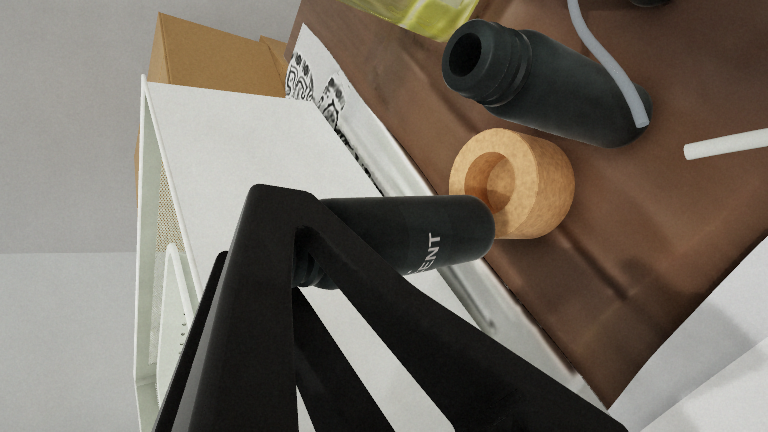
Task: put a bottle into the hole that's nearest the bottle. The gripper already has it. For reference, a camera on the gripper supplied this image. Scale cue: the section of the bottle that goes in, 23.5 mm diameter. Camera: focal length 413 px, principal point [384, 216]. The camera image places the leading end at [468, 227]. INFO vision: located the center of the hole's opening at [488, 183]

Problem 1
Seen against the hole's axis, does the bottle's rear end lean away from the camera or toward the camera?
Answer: toward

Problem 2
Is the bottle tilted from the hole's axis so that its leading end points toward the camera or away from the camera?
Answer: away

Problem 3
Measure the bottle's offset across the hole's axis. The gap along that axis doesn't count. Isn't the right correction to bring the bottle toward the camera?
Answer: No

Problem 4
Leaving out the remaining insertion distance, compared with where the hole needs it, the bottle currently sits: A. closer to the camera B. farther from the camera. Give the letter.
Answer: A

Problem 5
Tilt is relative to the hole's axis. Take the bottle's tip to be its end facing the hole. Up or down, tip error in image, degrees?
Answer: Up 5°

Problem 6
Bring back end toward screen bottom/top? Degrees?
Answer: Toward screen top, 5°

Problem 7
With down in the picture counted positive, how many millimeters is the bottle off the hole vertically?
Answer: 17.1 mm

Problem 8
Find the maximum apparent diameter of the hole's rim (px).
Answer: 64

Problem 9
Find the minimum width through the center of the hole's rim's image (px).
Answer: 50

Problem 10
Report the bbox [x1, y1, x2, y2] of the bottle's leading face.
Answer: [443, 194, 497, 260]

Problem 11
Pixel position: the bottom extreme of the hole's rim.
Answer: [485, 215]

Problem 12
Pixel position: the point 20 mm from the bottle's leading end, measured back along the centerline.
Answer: [432, 231]

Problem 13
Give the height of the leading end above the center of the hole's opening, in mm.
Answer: 17.5

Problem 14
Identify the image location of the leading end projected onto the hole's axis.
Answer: [457, 179]

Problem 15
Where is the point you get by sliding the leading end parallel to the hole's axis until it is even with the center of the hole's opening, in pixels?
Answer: [499, 228]
